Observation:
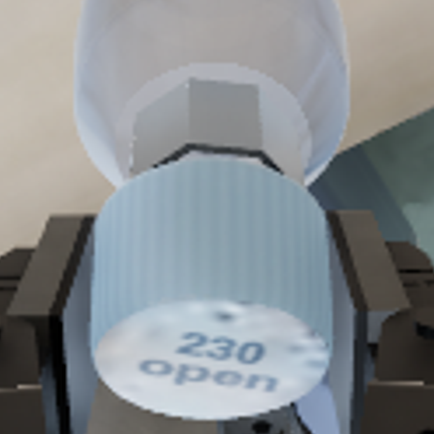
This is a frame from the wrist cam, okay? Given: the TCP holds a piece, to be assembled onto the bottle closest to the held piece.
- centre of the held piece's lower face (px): (211, 232)
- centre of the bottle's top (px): (214, 218)
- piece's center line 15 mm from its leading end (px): (211, 319)
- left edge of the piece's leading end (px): (95, 233)
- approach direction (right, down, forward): [-0.01, -0.57, 0.82]
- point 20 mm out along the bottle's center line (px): (216, 308)
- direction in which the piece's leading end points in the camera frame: [0.00, -0.75, 0.67]
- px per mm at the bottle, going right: 6.6
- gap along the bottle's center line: 6.5 mm
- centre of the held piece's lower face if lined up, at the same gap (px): (214, 246)
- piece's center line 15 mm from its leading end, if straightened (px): (212, 302)
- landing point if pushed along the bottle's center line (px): (211, 205)
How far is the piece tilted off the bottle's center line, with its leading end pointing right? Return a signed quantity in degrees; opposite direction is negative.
0.8
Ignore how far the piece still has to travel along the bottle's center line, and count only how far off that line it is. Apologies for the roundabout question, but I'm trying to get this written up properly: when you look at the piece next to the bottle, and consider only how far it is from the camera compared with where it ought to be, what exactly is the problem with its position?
It's too close to the camera
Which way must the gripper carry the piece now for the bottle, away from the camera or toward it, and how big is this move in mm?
Away from the camera, 2.5 mm.
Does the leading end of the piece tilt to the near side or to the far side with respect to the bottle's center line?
near side
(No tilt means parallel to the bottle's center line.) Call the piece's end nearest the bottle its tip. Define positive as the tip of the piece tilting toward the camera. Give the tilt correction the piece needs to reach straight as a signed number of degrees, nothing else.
-13.3
